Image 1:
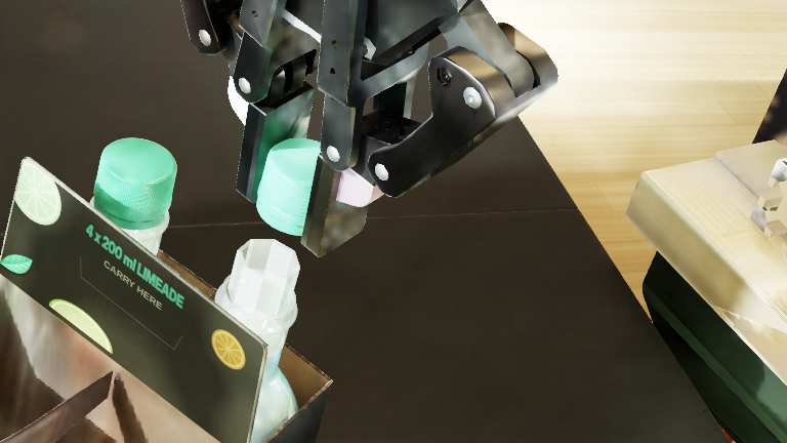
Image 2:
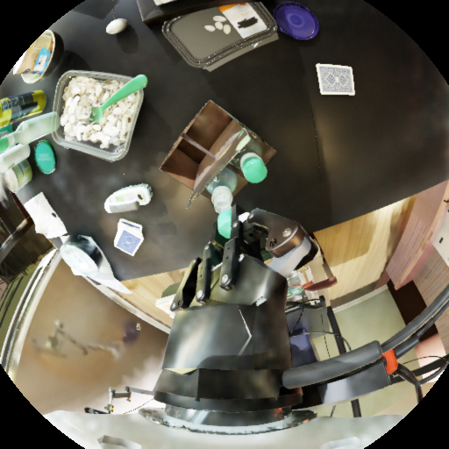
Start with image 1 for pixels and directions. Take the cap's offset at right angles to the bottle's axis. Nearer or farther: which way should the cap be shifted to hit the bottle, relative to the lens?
Nearer

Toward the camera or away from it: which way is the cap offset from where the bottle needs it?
Away

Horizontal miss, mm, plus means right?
4 mm

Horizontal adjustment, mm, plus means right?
-4 mm
